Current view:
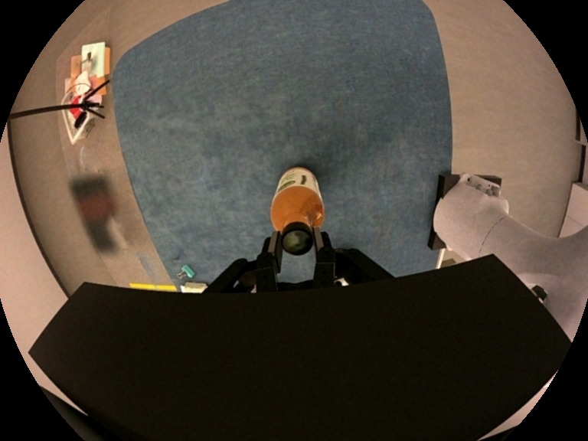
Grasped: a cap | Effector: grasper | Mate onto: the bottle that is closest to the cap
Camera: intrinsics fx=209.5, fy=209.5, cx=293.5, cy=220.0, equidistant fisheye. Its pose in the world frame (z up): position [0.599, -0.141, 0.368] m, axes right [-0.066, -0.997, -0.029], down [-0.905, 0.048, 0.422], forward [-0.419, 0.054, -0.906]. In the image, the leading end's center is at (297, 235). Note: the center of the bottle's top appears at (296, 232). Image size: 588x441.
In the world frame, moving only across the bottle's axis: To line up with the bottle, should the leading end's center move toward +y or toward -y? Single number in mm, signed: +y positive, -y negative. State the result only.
0.5
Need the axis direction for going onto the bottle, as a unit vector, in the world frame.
[0.00, 0.00, -1.00]
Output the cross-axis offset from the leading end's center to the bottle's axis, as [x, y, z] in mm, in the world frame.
[-1.6, 0.5, 0.0]
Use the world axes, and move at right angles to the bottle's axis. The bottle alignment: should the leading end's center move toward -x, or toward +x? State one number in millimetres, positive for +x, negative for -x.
-1.6
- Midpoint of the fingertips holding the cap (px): (296, 241)
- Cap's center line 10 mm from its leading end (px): (296, 240)
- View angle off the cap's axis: 30°
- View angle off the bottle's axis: 28°
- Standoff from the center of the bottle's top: 8.1 mm
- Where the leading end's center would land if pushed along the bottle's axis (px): (297, 231)
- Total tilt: 1°
